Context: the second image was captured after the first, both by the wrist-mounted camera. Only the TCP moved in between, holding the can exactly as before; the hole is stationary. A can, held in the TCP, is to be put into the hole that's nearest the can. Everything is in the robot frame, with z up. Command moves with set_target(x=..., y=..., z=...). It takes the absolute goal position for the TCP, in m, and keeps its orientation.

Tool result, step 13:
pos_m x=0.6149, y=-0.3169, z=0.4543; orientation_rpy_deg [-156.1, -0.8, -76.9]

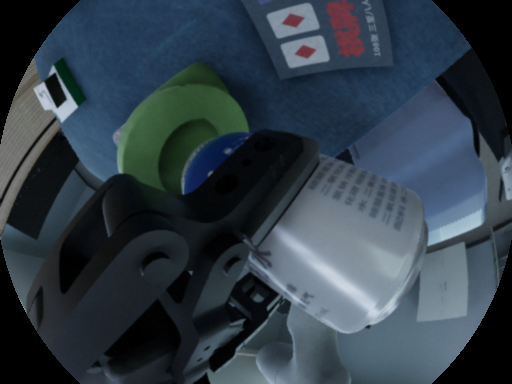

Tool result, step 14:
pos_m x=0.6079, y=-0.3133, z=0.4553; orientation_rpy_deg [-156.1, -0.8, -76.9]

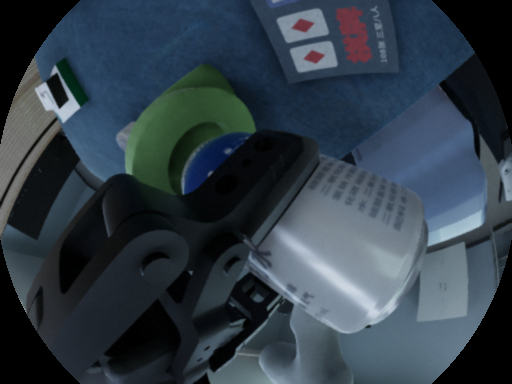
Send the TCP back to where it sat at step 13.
set_target(x=0.6149, y=-0.3169, z=0.4543)
